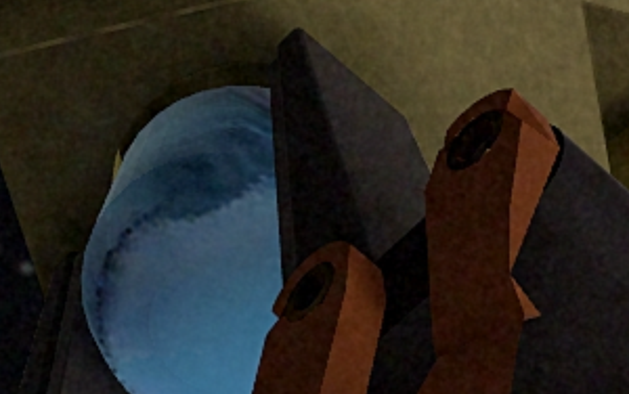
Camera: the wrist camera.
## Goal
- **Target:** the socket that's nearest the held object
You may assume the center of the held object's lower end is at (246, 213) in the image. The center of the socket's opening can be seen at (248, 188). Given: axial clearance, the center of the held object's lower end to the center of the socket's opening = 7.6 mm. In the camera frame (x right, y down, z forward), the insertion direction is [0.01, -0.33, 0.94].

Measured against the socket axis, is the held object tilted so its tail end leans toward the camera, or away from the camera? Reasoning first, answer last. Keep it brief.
Leading end at (246, 213)
30 mm back along its center line: (225, 316)
If it were straight, that would be at (256, 337)
The difference has a component of 21.5 px toward the camera
At about 7.01 px/mm, that's 21.5 / 7.01 = 3.1 mm
Its tail end leans asin(3.1 / 30) = 6° that way, so its leading end points away from the camera
So: Toward
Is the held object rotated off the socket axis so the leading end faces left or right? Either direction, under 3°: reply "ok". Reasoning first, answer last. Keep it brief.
Leading end at (246, 213)
30 mm back along its center line: (225, 316)
If it were straight, that would be at (256, 337)
The difference has a component of 28.7 px left
At about 8.2 px/mm, that's 28.7 / 8.2 = 3.5 mm
Its tail end leans asin(3.5 / 30) = 7° that way, so its leading end points right
So: Right
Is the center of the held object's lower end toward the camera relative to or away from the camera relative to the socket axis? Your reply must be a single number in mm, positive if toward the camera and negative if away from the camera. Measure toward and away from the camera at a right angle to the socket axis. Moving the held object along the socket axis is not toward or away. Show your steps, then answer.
Leading end at (246, 213), socket at (248, 188)
Gap along the axis ≈ 7.6 mm
Pushed straight in, it lands at (244, 187)
Its miss has a component of 0.7 px toward the camera
Scale that way ≈ 5.97 px/mm
Offset = 0.7 / 5.97 = 0.1 mm
So: 0.1
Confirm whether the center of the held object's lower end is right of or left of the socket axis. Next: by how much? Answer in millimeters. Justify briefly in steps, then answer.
Leading end at (246, 213), socket at (248, 188)
Gap along the axis ≈ 7.6 mm
Pushed straight in, it lands at (244, 187)
Its miss has a component of 4.1 px left
Scale that way ≈ 6.72 px/mm
Offset = 4.1 / 6.72 = 0.6 mm
So: 0.6 mm left
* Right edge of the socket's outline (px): (385, 177)
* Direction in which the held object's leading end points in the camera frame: [0.13, -0.24, 0.96]
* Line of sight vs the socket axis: 29°
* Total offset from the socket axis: 0.6 mm
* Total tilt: 9°
